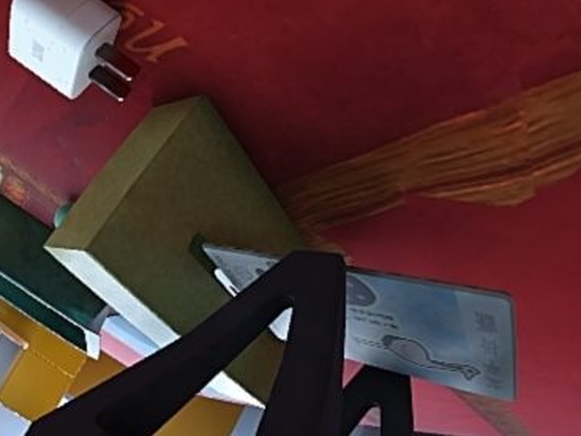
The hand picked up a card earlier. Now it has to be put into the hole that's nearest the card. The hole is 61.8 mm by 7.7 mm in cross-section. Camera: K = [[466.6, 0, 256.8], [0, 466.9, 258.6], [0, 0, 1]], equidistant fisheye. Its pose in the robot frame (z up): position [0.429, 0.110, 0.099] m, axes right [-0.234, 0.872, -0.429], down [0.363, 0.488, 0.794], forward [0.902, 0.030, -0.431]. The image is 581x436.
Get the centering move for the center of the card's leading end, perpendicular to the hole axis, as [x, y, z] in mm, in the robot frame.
[4.0, 4.3, -2.9]
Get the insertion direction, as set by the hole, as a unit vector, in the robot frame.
[0.73, -0.68, 0.00]
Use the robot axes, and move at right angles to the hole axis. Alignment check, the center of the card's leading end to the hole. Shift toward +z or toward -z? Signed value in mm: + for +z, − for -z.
-2.9
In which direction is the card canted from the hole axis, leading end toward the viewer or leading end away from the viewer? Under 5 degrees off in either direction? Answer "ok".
ok
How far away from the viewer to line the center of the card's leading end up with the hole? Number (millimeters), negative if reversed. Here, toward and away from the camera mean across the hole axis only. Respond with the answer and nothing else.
6.5
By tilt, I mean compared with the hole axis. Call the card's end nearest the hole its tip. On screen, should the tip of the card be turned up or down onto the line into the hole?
down
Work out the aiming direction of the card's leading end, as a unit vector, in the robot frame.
[0.72, -0.69, -0.07]
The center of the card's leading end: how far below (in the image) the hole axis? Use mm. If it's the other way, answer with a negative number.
-0.2
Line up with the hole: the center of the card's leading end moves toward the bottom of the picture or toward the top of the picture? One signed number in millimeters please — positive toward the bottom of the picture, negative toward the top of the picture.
0.2
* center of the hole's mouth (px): (240, 293)
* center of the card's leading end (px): (230, 291)
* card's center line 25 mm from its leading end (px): (287, 305)
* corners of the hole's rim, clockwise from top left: (197, 229), (282, 328), (275, 344), (186, 248)
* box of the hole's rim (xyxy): [186, 229, 282, 344]
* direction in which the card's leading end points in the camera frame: [-0.74, -0.13, 0.66]
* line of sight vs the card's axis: 47 degrees
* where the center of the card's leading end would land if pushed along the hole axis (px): (228, 291)
